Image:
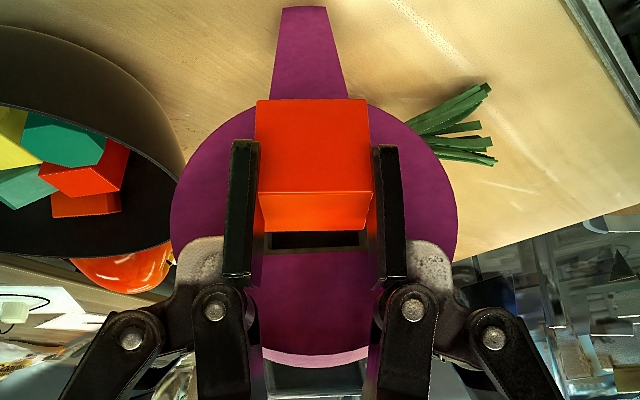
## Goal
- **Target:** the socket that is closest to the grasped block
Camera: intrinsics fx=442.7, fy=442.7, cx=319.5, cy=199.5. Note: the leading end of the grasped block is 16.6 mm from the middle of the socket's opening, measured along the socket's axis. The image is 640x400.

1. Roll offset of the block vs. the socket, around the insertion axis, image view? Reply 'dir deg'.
cw 1.5

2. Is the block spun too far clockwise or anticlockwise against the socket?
clockwise

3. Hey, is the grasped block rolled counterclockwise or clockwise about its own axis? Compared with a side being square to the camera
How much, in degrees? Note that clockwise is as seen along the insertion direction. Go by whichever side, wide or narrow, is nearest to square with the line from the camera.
Counterclockwise, 1.1 deg

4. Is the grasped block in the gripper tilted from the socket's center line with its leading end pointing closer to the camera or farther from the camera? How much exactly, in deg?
Farther, 1.2 deg

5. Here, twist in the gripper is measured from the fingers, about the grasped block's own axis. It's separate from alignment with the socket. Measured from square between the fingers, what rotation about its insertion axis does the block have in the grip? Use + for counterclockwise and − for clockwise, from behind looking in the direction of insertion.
1.6°

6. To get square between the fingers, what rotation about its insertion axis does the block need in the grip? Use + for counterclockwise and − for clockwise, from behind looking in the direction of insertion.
-1.6°

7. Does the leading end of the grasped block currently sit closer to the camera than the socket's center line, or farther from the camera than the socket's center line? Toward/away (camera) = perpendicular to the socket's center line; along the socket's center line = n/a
Closer

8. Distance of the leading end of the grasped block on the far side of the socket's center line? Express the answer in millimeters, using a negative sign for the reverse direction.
-1.9
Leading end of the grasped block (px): [312, 187]
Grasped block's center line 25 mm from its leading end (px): [312, 147]
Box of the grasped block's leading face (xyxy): [262, 147, 364, 232]
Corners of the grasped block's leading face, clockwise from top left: [265, 148], [358, 147], [364, 231], [262, 232]
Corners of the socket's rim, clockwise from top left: [267, 168], [356, 164], [365, 245], [267, 249]
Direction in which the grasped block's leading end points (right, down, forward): [-0.02, 0.44, 0.90]
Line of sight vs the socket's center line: 26.4 deg
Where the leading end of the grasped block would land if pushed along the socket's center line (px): [312, 209]
